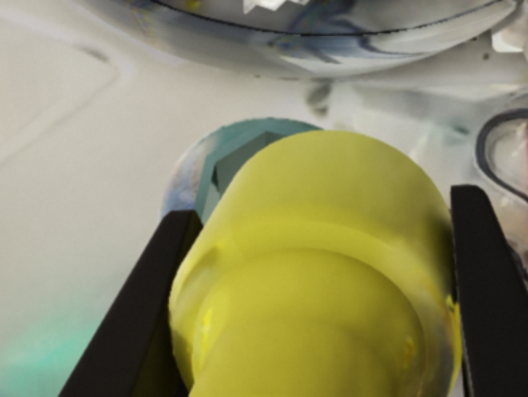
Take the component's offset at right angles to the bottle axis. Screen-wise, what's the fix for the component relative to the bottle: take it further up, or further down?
Take it further up on the screen.

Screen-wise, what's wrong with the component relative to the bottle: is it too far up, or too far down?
It's too far down on the screen.

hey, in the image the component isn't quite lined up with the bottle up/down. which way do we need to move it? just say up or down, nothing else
up

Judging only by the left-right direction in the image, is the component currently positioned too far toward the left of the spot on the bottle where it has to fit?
No

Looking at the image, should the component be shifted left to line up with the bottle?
Yes

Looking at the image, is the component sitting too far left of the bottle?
No

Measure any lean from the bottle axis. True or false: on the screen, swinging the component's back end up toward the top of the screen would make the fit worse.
False

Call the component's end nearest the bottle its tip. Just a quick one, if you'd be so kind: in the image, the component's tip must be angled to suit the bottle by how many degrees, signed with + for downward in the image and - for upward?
+32°

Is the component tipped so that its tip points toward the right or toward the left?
Its tip points toward the right.
